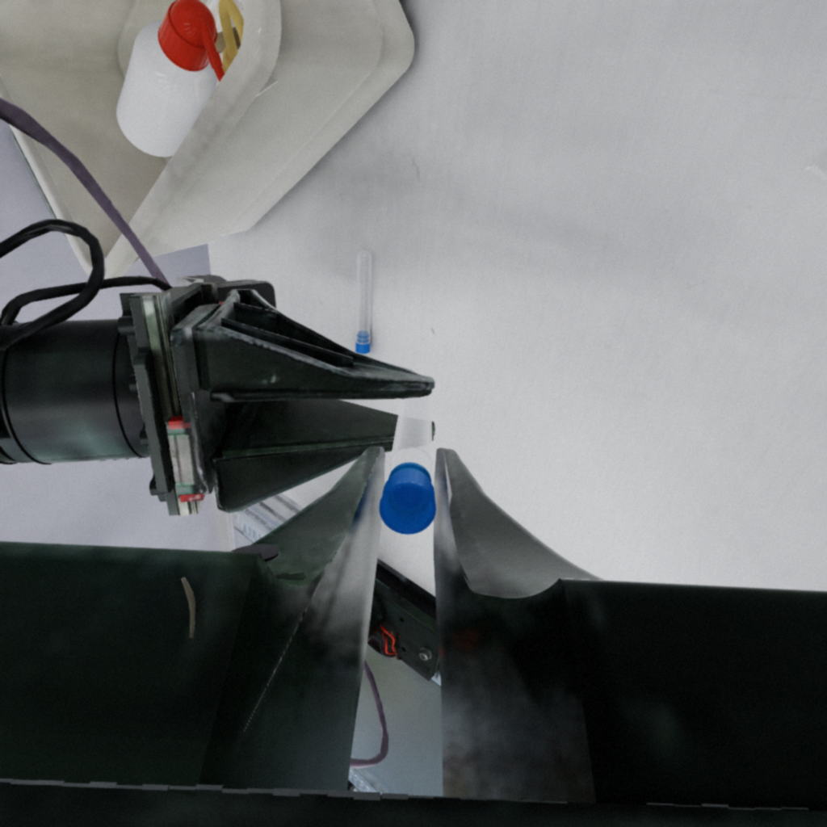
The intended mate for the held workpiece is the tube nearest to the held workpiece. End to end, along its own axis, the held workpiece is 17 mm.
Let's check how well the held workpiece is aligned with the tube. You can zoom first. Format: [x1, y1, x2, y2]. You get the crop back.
[330, 410, 480, 560]
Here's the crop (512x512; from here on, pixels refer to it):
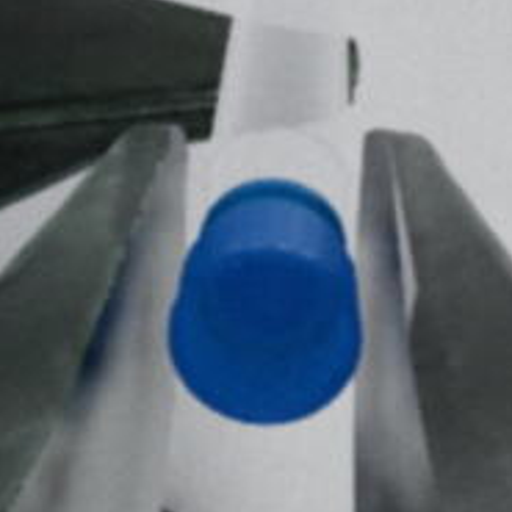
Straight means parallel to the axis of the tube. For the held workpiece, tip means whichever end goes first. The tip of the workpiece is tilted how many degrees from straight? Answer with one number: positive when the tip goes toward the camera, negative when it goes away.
-4°
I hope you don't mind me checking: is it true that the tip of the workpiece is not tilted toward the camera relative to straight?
Yes
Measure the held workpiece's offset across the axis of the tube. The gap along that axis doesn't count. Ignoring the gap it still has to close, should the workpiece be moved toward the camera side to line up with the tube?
No
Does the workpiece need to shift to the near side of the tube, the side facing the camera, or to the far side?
far
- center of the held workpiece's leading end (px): (273, 239)
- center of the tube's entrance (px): (275, 193)
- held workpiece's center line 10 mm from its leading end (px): (268, 296)
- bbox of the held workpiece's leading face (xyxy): [199, 171, 346, 307]
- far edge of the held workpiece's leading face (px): (267, 307)
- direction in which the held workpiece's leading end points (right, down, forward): [0.03, -0.27, 0.96]
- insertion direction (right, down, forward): [0.03, -0.34, 0.94]
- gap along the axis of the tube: 13 mm
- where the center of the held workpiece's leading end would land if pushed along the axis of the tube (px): (279, 164)
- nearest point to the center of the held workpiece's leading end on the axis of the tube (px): (268, 270)
